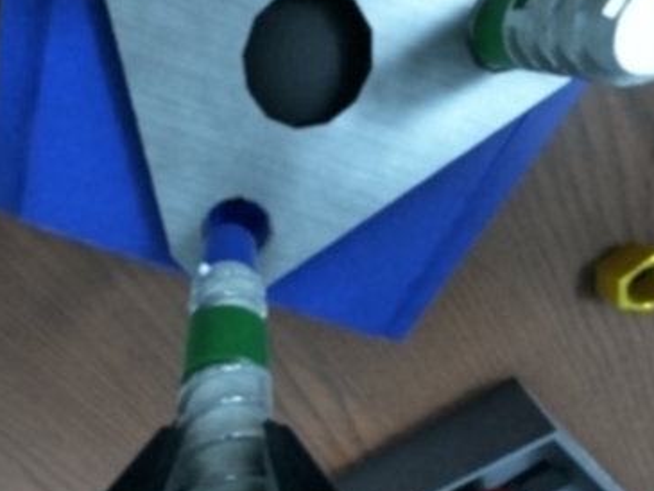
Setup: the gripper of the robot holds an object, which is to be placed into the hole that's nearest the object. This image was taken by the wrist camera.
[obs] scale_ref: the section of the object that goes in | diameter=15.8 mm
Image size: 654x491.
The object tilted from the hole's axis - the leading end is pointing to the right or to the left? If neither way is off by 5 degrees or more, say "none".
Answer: none
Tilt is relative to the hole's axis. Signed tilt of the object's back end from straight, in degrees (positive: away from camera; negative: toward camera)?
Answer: +11°
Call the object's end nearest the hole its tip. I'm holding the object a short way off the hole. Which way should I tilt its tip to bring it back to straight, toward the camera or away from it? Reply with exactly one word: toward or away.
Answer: away
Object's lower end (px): [229, 240]
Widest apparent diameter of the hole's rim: 69 px
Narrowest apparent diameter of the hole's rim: 64 px
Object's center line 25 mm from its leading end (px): [228, 294]
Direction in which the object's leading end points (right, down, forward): [0.03, -0.66, 0.75]
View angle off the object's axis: 36 degrees
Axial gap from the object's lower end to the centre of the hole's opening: 5.7 mm
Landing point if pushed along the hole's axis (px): [229, 233]
